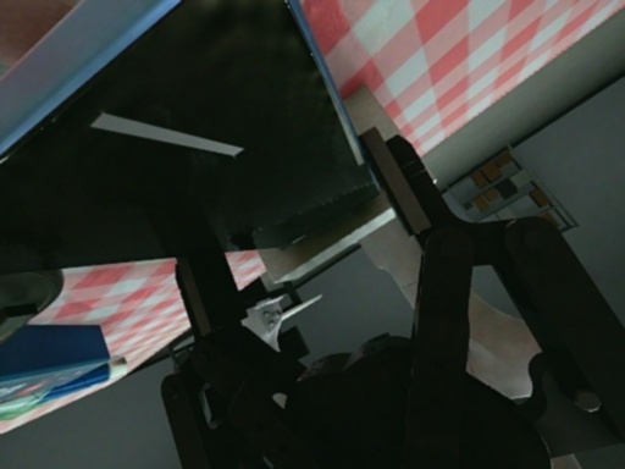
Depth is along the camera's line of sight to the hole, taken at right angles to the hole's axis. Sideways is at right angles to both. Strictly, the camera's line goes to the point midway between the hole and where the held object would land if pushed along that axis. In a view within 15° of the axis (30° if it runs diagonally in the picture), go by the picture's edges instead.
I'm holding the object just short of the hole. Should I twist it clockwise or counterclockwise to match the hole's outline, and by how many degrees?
Counterclockwise, 5.7 degrees.
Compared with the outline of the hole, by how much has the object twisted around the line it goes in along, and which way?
Clockwise, 5.7°.
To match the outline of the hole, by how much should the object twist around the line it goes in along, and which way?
Anticlockwise, 5.7°.
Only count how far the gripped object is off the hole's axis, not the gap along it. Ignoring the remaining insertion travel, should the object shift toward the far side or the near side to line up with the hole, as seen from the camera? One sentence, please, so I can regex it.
It should shift toward the far side.
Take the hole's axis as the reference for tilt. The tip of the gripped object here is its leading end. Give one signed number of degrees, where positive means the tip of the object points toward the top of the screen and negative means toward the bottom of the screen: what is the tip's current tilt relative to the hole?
2.6
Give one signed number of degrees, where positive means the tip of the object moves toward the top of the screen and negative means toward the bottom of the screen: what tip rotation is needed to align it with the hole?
-2.6
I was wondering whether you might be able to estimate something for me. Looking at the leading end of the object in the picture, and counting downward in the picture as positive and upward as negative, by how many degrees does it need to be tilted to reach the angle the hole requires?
+2.6°
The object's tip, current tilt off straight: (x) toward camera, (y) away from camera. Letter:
y
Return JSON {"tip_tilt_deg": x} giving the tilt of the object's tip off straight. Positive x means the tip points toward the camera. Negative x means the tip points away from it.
{"tip_tilt_deg": -3.7}
